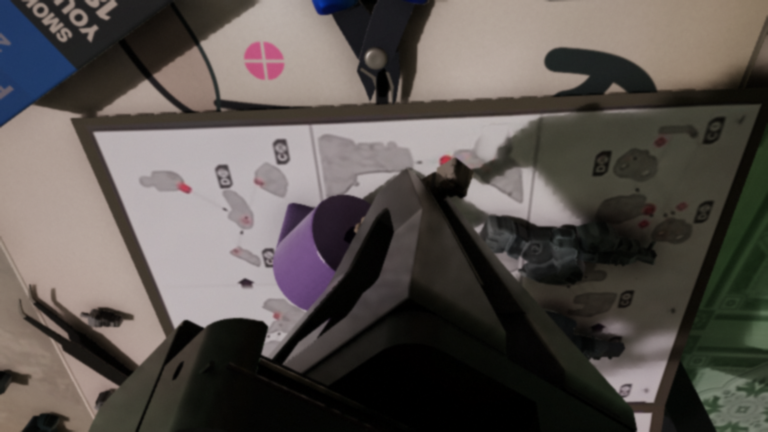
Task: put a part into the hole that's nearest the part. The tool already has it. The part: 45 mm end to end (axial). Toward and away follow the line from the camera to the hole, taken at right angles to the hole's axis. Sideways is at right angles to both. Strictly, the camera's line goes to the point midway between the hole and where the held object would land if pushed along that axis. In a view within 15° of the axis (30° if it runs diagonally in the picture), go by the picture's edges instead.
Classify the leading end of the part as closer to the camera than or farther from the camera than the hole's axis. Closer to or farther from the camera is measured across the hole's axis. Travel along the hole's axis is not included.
closer
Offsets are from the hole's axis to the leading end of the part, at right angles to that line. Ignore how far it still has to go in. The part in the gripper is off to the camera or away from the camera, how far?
To the camera, 2.9 mm.
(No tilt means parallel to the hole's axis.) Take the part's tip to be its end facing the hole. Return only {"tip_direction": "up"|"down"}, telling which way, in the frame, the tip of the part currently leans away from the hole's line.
{"tip_direction": "up"}
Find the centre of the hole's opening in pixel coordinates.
(355, 237)
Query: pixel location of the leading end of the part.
(364, 229)
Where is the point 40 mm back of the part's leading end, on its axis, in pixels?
(449, 179)
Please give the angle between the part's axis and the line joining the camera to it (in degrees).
41 degrees
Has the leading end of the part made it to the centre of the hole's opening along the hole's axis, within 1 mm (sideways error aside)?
no
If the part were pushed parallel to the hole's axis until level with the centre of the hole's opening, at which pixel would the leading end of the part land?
(349, 240)
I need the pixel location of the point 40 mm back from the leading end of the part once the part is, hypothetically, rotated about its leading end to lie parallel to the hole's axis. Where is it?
(441, 166)
